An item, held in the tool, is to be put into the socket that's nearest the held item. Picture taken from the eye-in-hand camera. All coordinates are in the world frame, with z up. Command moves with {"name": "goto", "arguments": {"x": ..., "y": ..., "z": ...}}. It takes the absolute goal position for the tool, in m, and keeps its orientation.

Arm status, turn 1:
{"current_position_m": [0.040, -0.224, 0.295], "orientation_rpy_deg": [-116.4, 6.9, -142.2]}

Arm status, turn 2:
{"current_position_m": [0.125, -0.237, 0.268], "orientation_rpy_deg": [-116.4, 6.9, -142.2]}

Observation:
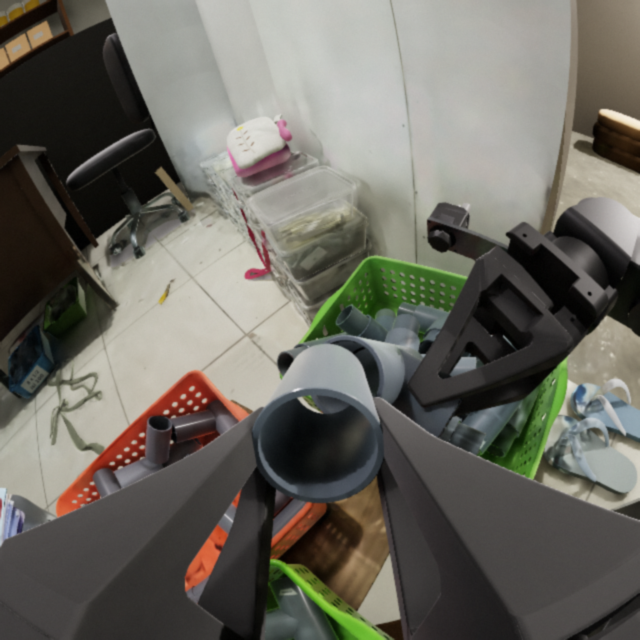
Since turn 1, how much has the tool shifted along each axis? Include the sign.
[0.085, -0.013, -0.027]
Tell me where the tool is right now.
[0.125, -0.237, 0.268]
